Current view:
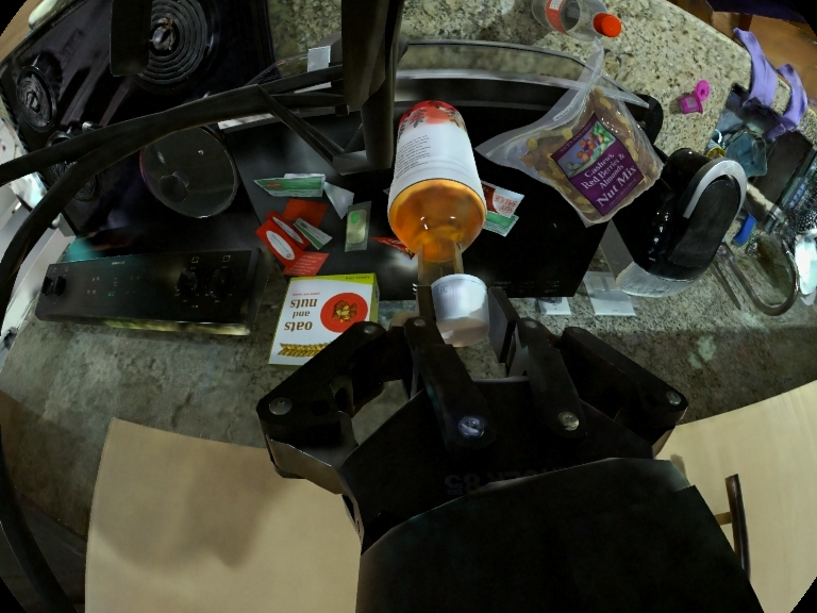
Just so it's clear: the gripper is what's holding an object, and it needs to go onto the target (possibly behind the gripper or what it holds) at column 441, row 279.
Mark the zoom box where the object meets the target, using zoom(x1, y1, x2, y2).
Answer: zoom(410, 230, 560, 380)
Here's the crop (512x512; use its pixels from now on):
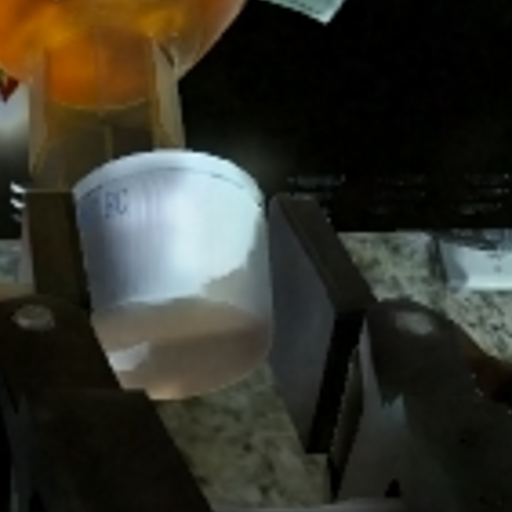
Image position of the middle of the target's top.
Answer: (107, 169)
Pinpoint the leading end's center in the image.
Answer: (163, 215)
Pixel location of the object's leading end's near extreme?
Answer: (158, 149)
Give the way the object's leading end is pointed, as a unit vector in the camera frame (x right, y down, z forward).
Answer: [0.04, -0.82, 0.57]
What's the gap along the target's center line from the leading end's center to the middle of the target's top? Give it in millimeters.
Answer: 13.7 mm
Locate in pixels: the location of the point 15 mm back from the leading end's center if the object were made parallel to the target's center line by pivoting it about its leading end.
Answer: (172, 296)
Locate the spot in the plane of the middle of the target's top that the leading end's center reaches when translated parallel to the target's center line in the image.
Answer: (155, 147)
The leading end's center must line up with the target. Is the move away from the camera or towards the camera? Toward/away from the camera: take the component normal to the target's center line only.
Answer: Away
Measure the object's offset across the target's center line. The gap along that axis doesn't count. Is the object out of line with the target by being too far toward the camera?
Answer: Yes
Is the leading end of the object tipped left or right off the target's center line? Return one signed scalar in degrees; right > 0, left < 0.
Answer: 2
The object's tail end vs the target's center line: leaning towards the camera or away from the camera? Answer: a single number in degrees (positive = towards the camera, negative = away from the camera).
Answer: -1
